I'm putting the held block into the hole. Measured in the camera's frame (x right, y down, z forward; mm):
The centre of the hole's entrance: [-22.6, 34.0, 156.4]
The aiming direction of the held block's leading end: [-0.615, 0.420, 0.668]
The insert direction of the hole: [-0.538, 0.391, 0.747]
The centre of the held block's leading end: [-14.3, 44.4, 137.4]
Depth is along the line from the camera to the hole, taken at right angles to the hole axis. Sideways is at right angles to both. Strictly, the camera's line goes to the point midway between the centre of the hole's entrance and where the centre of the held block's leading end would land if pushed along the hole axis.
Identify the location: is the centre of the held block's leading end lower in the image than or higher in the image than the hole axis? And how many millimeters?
16.2 mm lower
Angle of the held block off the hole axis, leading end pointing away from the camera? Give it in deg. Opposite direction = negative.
-7
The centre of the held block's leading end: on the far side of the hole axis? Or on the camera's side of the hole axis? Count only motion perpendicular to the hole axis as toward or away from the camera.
camera's side
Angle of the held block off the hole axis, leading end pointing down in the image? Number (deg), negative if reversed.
1
